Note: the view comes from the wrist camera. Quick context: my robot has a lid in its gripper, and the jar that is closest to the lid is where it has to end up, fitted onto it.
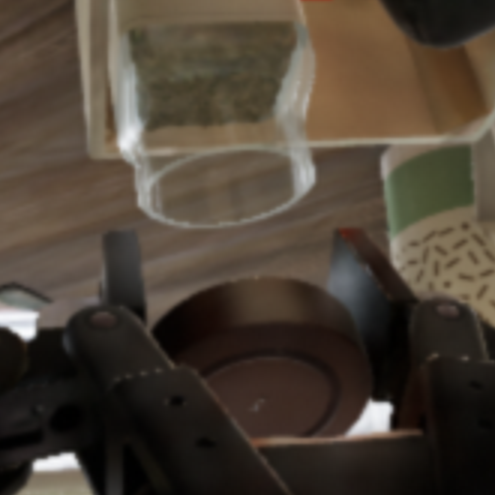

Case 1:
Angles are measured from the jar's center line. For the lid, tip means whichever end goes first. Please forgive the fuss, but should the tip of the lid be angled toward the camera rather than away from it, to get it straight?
Yes
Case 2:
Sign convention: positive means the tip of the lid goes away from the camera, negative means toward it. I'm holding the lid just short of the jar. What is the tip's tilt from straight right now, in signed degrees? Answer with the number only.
29
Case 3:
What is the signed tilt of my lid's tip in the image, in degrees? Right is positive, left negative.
-2°
